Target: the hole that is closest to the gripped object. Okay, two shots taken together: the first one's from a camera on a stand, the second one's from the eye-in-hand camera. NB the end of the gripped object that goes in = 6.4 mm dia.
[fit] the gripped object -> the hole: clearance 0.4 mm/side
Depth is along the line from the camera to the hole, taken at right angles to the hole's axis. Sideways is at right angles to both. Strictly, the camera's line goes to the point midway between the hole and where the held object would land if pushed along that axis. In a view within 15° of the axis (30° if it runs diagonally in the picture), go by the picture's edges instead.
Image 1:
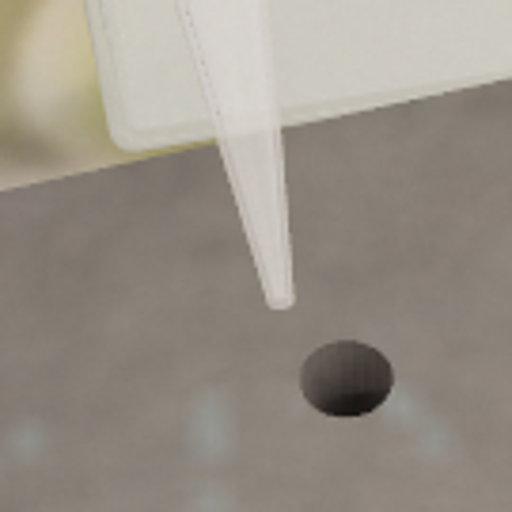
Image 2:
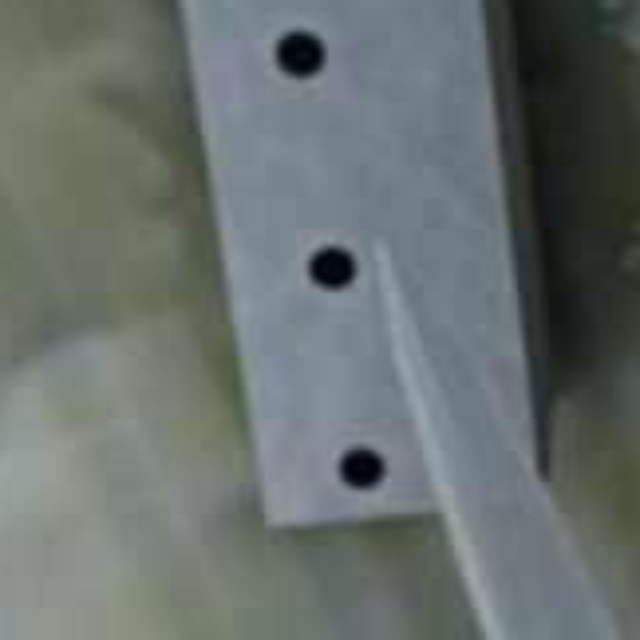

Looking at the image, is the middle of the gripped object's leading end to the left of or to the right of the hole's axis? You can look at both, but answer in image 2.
Right
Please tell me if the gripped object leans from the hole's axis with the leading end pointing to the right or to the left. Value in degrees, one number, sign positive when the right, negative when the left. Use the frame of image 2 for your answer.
-14
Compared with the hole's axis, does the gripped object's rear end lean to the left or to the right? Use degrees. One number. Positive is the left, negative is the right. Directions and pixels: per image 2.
-14
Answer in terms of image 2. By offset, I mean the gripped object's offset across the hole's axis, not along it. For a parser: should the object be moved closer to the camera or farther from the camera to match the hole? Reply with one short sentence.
It should be moved farther from the camera.
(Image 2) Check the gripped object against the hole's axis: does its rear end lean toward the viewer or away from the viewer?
Toward
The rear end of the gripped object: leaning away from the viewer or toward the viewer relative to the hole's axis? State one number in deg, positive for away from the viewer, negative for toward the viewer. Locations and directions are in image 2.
-10
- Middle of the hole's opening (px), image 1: [346, 378]
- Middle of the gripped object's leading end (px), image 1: [281, 302]
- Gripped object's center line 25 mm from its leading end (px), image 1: [226, 15]
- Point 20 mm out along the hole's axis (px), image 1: [341, 204]
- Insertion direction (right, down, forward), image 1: [-0.04, 0.62, 0.78]
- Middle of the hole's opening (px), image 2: [332, 268]
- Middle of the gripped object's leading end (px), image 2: [386, 246]
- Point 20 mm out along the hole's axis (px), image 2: [306, 335]
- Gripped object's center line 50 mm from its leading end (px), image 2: [449, 395]
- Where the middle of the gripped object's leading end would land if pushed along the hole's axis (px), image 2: [386, 245]
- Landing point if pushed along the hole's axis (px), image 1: [281, 304]
